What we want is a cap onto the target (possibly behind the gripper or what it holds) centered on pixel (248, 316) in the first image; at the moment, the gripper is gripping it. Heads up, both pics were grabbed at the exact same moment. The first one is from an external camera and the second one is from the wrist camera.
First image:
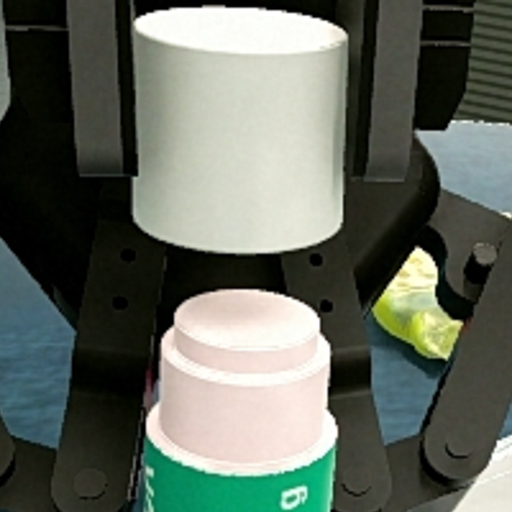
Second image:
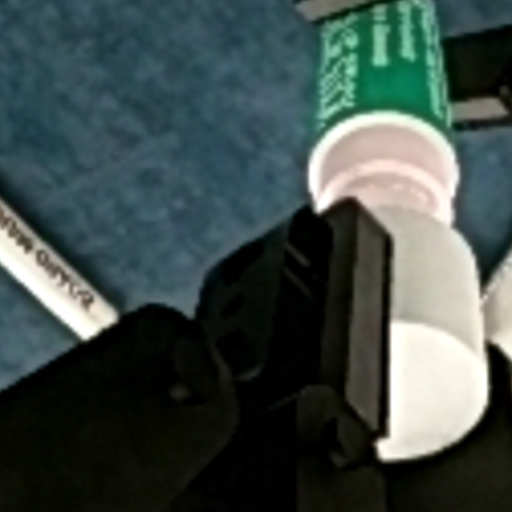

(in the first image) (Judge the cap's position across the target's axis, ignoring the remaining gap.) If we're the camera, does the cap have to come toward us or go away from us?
toward us
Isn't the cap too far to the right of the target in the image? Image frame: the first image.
No
